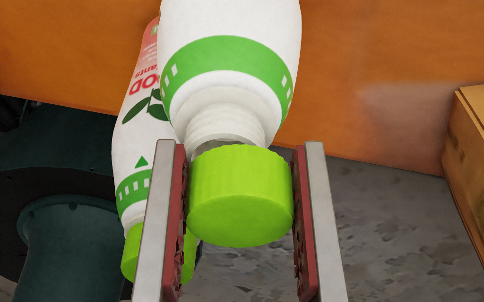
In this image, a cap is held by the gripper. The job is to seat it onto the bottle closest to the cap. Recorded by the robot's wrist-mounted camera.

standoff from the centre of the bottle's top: 6 mm
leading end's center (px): (239, 177)
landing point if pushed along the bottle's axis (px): (239, 161)
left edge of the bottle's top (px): (184, 160)
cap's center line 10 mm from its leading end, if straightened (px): (239, 203)
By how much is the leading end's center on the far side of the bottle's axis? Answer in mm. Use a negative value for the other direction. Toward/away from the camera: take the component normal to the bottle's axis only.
0
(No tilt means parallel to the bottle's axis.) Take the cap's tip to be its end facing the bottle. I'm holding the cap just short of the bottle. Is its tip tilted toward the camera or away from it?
Toward the camera.
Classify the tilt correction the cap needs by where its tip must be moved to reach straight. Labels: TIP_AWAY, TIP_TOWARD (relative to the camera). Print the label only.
TIP_AWAY
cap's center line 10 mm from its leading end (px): (239, 205)
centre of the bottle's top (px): (224, 161)
